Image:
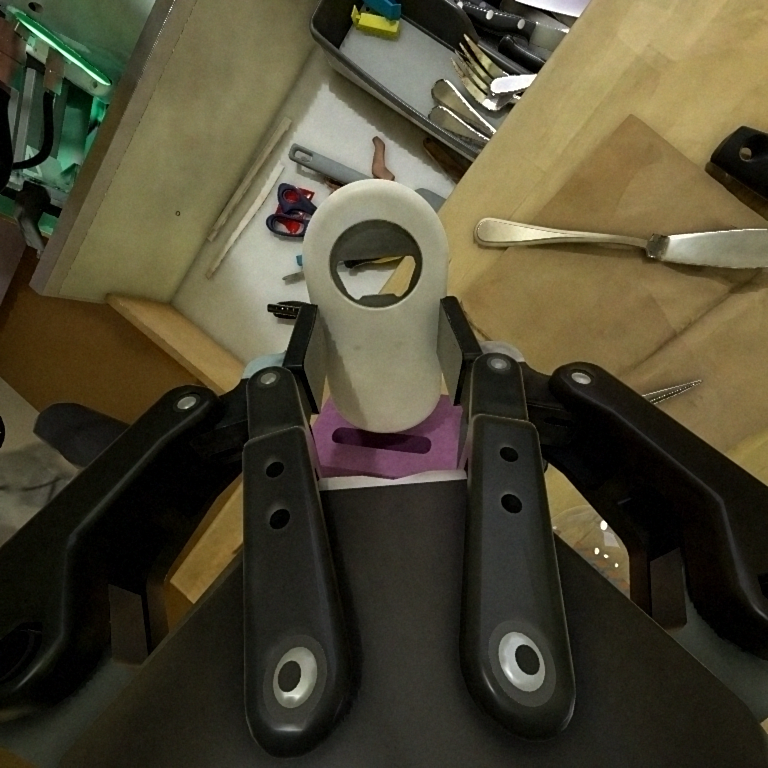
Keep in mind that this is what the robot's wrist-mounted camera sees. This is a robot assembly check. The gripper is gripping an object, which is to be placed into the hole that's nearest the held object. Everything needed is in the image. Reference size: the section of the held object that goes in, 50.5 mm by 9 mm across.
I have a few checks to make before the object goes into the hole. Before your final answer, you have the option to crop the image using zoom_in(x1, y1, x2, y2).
zoom_in(200, 80, 630, 510)
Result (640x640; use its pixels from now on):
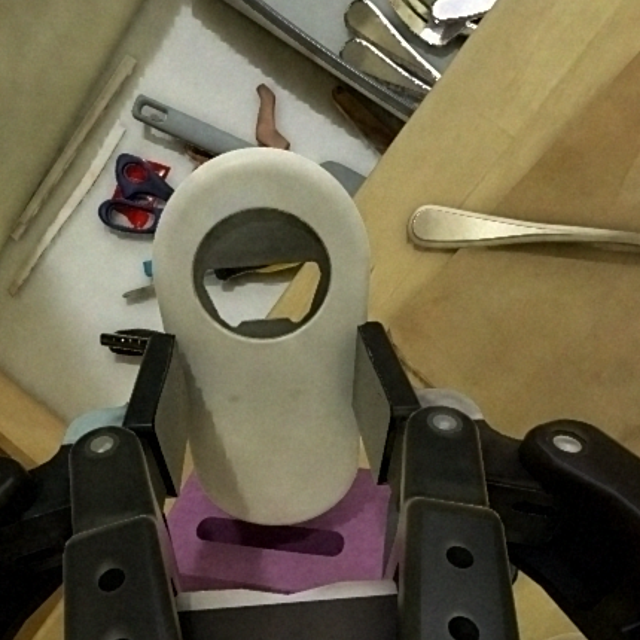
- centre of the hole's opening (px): (268, 535)
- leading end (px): (281, 520)
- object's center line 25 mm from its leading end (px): (276, 462)
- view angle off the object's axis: 44.6°
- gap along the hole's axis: 6.7 mm
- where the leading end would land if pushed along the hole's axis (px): (282, 534)

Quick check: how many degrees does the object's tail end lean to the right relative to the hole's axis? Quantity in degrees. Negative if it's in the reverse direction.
0.7

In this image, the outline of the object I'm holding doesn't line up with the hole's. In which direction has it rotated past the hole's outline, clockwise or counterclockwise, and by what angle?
Counterclockwise, 13.9°.

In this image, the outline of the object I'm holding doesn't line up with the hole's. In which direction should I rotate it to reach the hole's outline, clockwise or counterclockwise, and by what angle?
Clockwise, 13.9°.

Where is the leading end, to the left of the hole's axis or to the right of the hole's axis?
right

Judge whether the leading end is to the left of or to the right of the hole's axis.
right

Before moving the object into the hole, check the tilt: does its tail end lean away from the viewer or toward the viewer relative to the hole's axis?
away

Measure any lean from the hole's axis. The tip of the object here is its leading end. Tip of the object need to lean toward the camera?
No
